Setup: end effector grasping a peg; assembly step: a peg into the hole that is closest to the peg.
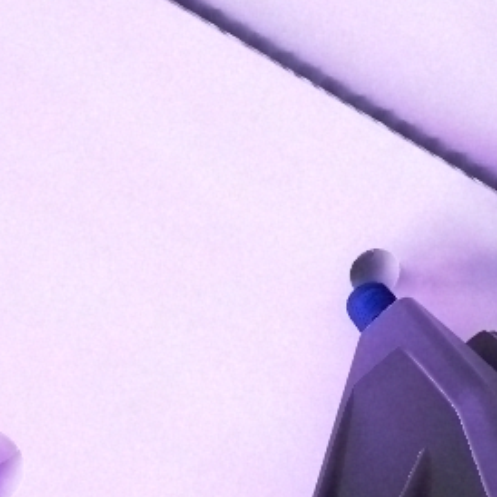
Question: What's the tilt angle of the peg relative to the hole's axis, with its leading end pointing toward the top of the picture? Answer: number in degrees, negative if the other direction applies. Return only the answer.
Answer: 1
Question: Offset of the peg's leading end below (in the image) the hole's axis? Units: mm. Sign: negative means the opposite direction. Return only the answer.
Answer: 0.2
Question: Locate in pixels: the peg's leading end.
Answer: [368, 302]
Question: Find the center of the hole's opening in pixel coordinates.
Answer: [375, 273]
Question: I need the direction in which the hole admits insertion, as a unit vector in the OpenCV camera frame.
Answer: [-0.34, -0.36, 0.87]
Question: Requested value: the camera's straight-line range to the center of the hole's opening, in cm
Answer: 15.4 cm
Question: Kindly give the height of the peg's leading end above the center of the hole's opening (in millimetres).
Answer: 11.1 mm
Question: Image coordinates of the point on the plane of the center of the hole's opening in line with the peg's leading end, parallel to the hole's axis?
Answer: [349, 277]
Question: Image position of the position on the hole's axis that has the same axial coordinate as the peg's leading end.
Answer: [395, 297]
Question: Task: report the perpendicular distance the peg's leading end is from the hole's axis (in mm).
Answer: 4.6 mm
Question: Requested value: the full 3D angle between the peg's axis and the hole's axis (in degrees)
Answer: 1 degree
